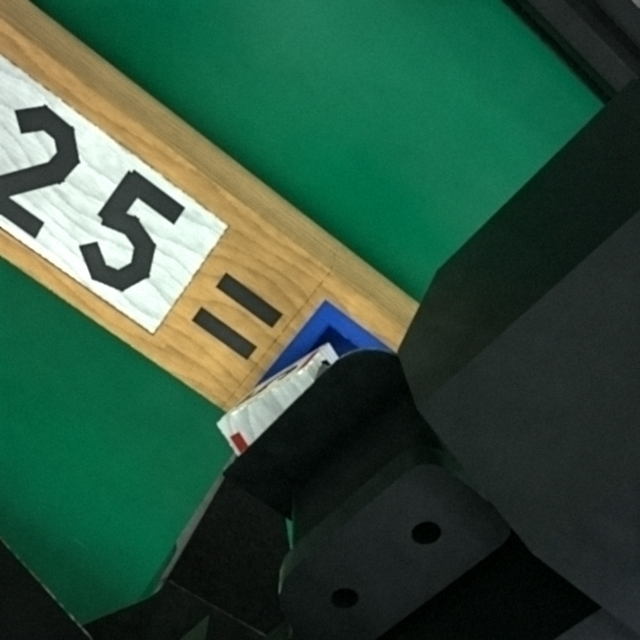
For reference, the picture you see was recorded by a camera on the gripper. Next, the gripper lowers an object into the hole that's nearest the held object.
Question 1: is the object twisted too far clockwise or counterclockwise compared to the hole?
clockwise
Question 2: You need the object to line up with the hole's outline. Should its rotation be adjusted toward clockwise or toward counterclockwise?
It should be adjusted toward counterclockwise.
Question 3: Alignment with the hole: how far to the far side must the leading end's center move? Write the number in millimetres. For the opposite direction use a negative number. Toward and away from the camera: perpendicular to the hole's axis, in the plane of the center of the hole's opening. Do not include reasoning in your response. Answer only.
-3.4
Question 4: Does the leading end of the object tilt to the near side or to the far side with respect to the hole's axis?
Far side
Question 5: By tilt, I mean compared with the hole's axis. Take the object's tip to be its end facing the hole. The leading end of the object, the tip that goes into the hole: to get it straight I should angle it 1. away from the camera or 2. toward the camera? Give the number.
2
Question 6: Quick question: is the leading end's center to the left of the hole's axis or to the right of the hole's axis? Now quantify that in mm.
Left, 6.3 mm
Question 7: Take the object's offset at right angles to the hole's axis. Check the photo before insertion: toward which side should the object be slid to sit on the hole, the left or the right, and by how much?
The right, 6.3 mm
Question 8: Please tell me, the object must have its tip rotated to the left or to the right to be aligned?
To the left.
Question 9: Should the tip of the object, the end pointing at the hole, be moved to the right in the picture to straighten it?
No
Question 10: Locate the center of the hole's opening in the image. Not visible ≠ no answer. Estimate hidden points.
[338, 390]
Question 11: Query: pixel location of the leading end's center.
[315, 405]
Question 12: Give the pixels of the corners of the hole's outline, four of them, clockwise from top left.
[328, 324], [409, 384], [346, 451], [269, 397]
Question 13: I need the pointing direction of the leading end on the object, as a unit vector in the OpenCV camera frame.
[0.21, -0.18, 0.96]
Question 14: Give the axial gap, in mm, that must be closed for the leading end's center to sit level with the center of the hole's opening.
5.7 mm
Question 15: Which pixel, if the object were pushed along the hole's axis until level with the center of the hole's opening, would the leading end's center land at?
[317, 397]
